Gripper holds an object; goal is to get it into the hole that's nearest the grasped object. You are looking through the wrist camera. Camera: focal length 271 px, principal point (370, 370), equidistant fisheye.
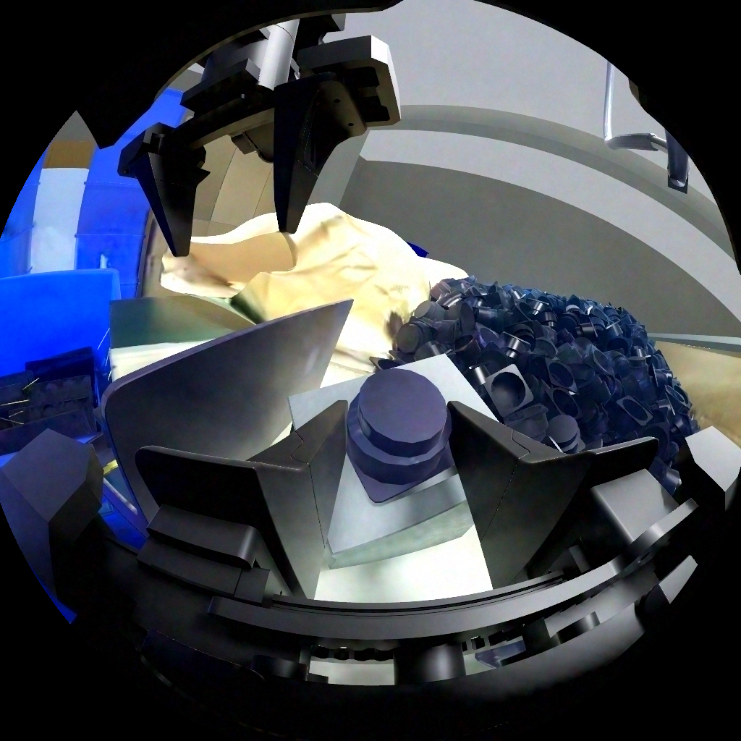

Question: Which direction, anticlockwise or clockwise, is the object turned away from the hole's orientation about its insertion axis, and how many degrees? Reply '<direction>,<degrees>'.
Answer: anticlockwise,5.4
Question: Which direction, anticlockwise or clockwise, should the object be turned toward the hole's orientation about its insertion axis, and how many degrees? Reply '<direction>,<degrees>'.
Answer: clockwise,5.4
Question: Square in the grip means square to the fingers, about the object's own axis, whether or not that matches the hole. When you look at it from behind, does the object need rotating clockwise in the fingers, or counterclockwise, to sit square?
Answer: clockwise
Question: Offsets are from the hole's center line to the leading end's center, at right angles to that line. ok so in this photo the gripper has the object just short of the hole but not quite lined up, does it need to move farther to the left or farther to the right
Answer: farther to the right
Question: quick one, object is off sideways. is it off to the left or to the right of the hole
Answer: to the left
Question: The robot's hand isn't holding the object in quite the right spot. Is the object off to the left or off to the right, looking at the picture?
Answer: It's off to the left.
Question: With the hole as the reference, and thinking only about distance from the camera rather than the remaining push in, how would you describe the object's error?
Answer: Closer to the camera than the target
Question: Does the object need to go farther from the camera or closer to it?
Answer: Farther from the camera, by 2.1 mm.
